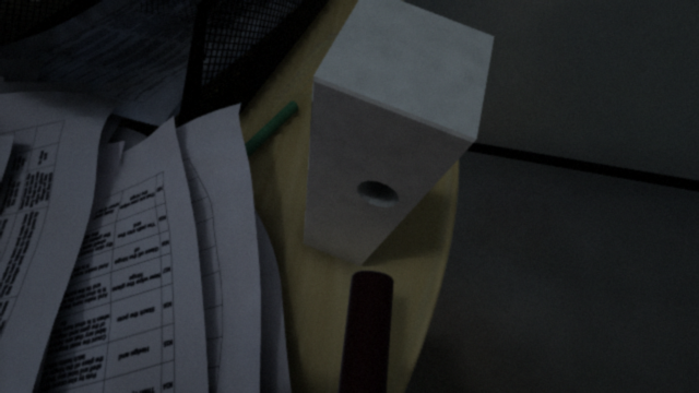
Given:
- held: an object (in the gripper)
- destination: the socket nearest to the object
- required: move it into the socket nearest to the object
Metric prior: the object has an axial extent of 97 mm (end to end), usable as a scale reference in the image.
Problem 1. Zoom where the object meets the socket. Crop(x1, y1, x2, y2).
crop(270, 80, 580, 390)
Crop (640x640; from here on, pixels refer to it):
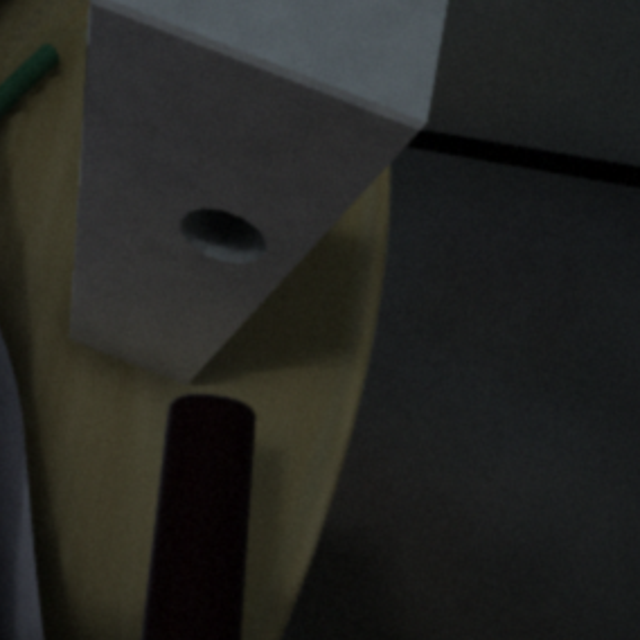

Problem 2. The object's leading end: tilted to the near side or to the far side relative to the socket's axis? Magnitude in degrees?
near side, 8°

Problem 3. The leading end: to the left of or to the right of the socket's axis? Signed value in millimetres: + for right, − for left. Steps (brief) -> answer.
Leading end at (213, 398), socket at (222, 237)
Gap along the axis ≈ 24.1 mm
Pushed straight in, it lands at (263, 234)
Its miss has a component of 37.5 px right
Scale that way ≈ 7.04 px/mm
Offset = 37.5 / 7.04 = 5.3 mm
So: +5.3

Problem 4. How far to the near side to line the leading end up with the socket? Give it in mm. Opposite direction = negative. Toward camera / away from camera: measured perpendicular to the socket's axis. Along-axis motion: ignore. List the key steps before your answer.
Leading end at (213, 398), socket at (222, 237)
Gap along the axis ≈ 24.1 mm
Pushed straight in, it lands at (263, 234)
Its miss has a component of 15.5 px to the near side
Scale that way ≈ 3.49 px/mm
Offset = 15.5 / 3.49 = 4.4 mm
So: -4.4

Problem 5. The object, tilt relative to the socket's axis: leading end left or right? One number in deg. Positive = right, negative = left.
-12

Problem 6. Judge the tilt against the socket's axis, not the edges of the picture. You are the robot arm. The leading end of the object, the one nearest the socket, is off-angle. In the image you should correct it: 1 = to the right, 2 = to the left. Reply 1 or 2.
1

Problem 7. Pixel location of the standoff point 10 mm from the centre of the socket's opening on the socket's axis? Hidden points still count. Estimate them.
(202, 297)

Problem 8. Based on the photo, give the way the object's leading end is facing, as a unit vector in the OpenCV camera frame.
[0.12, -0.93, 0.35]
